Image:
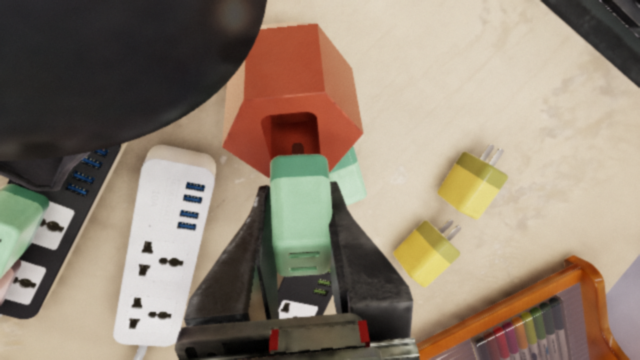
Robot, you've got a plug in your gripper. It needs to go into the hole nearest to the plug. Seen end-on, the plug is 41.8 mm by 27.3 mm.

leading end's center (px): [297, 150]
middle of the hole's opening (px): [292, 141]
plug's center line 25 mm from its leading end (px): [299, 191]
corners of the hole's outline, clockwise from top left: [258, 116], [316, 110], [321, 162], [272, 166]
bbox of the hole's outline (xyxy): [258, 110, 321, 166]
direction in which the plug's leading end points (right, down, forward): [-0.08, -0.84, 0.53]
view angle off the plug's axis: 53°
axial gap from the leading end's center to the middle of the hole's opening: 3.9 mm
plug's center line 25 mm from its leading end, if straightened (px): [299, 190]
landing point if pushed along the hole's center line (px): [297, 145]
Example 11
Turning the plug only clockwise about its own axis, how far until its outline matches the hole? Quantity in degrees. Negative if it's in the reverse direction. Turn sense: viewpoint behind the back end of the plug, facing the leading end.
-6
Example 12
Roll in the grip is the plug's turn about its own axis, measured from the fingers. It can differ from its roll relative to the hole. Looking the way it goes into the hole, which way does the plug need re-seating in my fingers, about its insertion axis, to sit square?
Counterclockwise
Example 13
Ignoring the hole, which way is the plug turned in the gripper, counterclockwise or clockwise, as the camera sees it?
It's turned clockwise in the gripper.
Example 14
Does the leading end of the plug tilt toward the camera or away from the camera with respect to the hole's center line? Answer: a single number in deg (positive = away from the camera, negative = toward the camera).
-1
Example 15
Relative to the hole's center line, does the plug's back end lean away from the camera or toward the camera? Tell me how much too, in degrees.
away, 1°
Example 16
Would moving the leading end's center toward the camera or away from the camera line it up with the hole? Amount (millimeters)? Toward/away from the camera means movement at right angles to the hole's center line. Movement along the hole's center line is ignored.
toward, 3.4 mm
